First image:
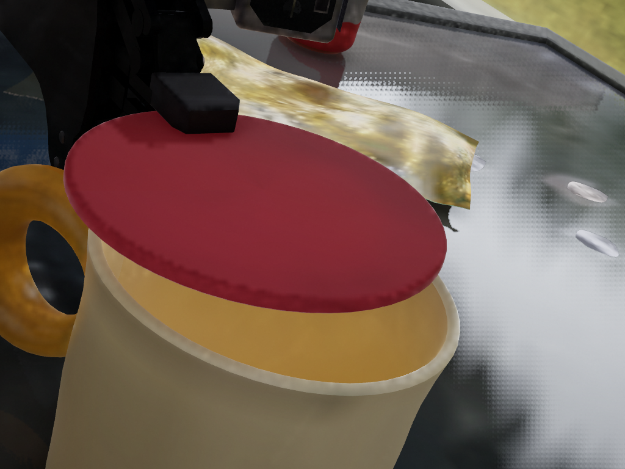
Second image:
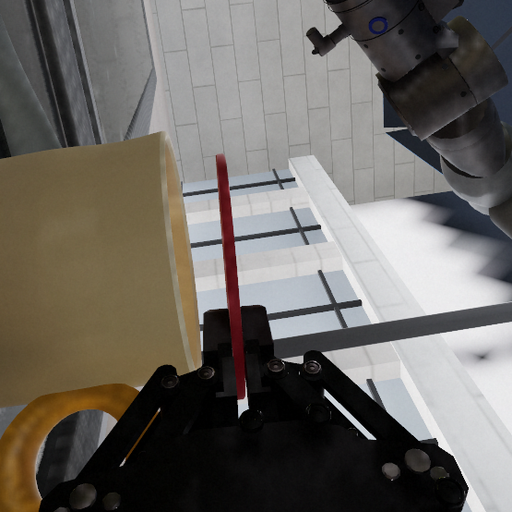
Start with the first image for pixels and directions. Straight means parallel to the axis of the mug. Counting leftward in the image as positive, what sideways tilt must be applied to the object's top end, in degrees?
-3°

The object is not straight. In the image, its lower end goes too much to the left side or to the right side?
right

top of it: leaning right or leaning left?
left

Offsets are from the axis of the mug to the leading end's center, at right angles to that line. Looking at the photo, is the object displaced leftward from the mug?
Yes

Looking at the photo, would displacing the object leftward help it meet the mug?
No

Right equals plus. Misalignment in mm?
-9.6 mm
